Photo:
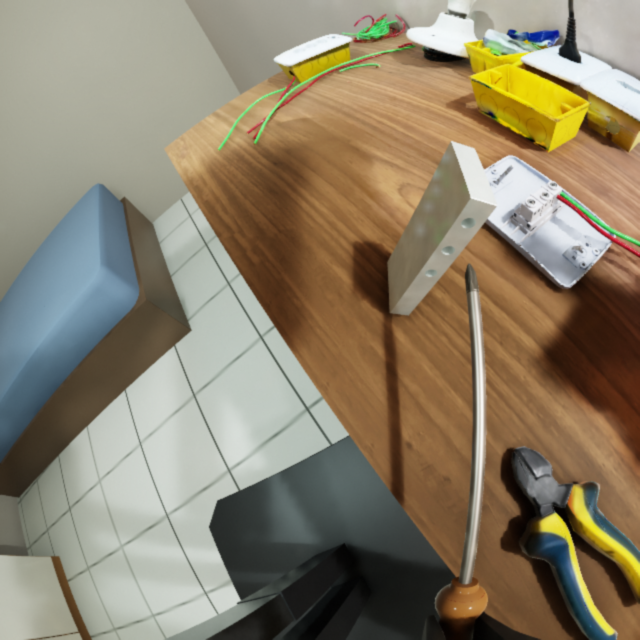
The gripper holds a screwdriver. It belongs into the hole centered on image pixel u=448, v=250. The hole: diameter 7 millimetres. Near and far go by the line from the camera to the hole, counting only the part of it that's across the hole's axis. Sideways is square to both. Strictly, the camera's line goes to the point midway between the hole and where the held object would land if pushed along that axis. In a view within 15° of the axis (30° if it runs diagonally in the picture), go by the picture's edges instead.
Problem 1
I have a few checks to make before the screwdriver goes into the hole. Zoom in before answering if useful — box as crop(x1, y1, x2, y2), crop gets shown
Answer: crop(420, 210, 540, 330)
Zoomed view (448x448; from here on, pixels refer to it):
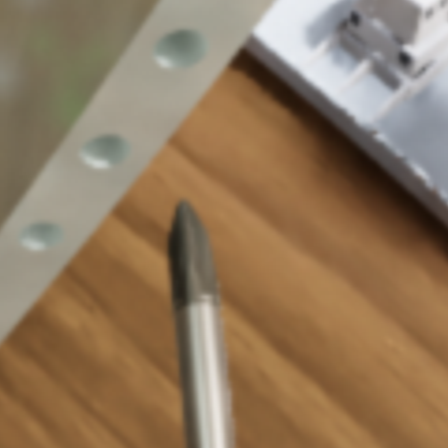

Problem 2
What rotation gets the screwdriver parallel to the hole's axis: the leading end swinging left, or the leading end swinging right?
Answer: Left

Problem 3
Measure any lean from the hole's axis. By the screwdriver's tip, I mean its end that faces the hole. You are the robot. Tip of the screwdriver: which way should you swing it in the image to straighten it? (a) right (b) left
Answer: b

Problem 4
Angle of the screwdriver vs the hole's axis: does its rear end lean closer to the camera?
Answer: No

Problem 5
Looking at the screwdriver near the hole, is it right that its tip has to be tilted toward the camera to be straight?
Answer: No

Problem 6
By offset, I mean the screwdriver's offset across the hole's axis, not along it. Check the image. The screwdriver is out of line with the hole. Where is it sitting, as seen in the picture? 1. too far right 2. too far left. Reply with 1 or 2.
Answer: 1

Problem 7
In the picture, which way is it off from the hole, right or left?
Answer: right
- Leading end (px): (183, 200)
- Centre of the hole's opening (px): (105, 151)
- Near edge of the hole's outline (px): (101, 135)
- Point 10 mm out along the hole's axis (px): (116, 214)
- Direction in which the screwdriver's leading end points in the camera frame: [0.05, -0.96, 0.29]
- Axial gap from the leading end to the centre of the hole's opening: 10.2 mm
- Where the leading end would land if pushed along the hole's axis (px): (169, 136)
